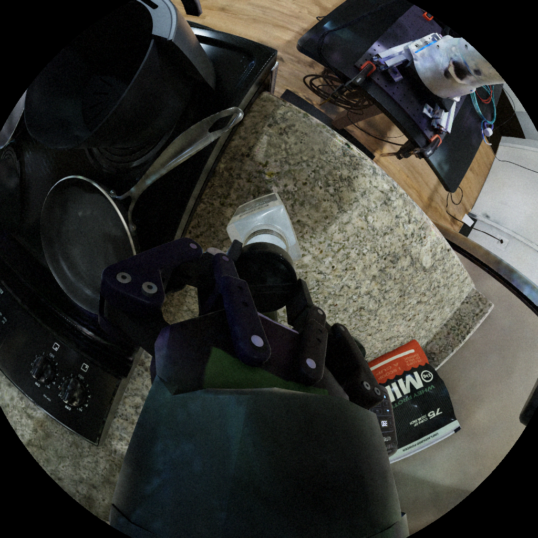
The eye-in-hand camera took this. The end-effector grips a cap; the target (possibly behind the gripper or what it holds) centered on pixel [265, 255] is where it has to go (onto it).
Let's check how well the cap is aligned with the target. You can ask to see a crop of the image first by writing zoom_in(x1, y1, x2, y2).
zoom_in(210, 200, 330, 320)
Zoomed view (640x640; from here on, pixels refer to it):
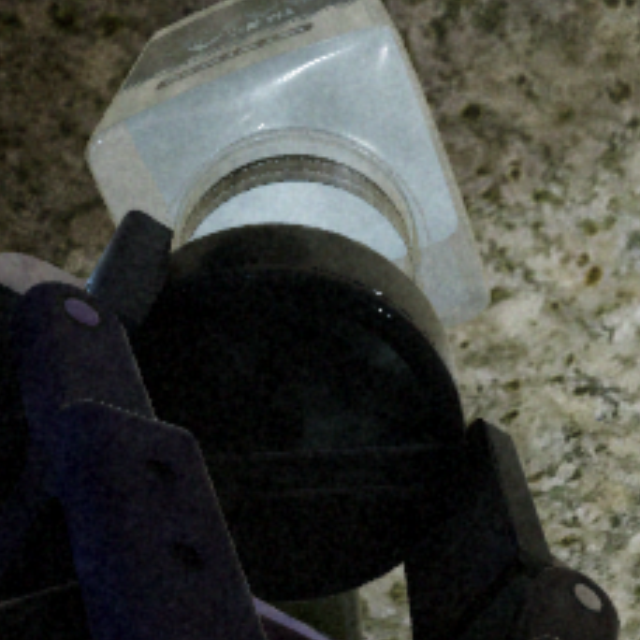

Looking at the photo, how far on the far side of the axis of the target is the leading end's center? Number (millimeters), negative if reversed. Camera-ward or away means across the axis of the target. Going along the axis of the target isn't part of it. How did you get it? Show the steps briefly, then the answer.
Leading end at (277, 388), target at (295, 296)
Gap along the axis ≈ 42.4 mm
Pushed straight on, it lands at (278, 279)
Its miss has a component of 16.7 px towards the camera
Scale that way ≈ 4.85 px/mm
Offset = 16.7 / 4.85 = 3.4 mm
=> -3.4

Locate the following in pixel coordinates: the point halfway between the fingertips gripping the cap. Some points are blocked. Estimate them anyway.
(295, 370)

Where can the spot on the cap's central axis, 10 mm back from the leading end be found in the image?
(274, 421)

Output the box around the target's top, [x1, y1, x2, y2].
[167, 174, 423, 407]

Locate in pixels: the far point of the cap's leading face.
(279, 533)

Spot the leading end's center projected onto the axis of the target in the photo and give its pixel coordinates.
(298, 408)

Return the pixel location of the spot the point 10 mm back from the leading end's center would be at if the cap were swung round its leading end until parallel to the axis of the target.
(277, 421)
